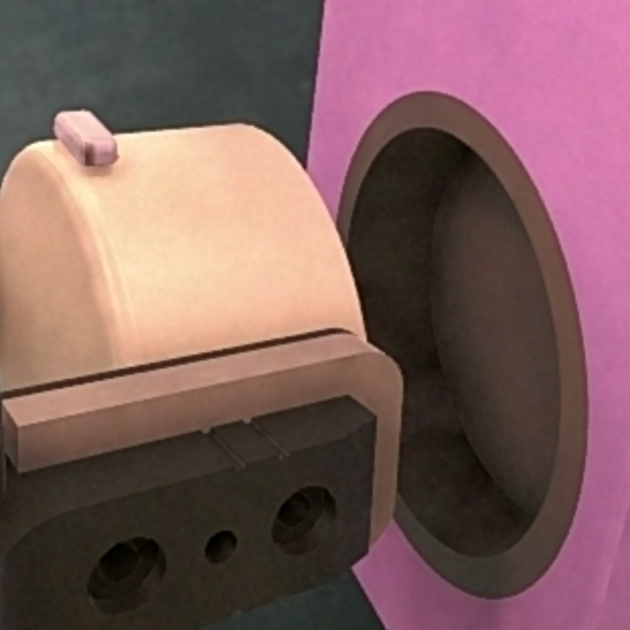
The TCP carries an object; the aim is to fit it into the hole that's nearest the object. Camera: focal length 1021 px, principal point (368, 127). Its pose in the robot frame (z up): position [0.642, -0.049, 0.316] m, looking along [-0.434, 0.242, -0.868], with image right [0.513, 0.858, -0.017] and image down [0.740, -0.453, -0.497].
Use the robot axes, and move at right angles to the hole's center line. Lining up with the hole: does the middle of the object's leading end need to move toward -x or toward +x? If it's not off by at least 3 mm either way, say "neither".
neither
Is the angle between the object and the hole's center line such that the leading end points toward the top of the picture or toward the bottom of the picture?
Up
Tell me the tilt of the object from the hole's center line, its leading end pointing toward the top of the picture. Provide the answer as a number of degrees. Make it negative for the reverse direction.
+4
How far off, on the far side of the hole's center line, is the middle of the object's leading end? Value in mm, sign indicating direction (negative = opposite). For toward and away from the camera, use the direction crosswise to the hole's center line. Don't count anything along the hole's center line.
-2
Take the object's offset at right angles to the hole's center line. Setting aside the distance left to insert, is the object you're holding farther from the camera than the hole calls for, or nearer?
Nearer
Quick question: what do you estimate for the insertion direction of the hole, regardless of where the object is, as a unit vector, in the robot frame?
[0.23, 0.90, -0.37]
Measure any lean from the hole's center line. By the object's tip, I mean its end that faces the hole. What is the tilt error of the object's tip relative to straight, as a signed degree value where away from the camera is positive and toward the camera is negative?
+6°
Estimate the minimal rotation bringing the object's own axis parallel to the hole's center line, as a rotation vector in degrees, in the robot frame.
[4, -3, -5]
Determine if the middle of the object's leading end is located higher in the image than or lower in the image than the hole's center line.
Higher
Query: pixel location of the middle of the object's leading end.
(257, 335)
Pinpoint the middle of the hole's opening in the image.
(432, 336)
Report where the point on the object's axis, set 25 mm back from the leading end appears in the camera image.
(61, 378)
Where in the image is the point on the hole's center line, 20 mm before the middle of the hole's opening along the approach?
(300, 357)
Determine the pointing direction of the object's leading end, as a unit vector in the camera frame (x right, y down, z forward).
[0.84, -0.08, 0.54]
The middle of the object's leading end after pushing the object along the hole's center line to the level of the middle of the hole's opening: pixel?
(436, 309)
